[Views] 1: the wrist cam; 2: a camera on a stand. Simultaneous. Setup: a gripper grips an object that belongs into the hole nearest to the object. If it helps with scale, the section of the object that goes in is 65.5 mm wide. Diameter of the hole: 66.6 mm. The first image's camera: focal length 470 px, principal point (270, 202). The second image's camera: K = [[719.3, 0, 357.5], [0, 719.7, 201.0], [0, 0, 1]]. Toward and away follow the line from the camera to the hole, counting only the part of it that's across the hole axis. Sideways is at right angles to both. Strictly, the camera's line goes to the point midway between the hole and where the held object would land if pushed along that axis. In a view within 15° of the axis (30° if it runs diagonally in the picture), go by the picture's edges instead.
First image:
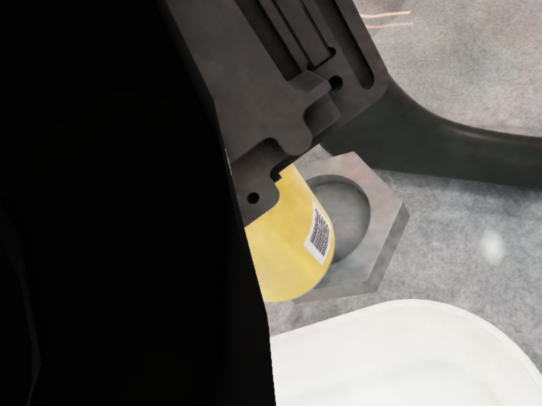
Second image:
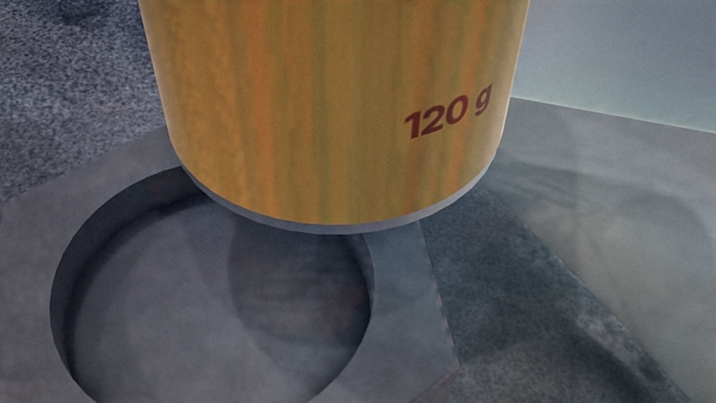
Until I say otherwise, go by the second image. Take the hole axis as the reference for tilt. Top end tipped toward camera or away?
away

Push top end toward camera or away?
toward

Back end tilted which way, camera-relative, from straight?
Away from the camera.

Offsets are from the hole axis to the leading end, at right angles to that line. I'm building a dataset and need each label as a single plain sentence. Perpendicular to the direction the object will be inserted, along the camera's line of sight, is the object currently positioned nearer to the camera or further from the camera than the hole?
It is positioned further from the camera.

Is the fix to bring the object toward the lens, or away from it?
Toward the lens, 19.4 mm.

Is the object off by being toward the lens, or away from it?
Away from the lens, 19.4 mm.

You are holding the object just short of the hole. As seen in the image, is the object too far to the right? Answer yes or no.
Yes

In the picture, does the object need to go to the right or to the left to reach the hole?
It needs to go to the left.

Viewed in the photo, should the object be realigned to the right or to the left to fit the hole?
Left

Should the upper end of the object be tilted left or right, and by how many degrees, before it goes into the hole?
Right, 2 degrees
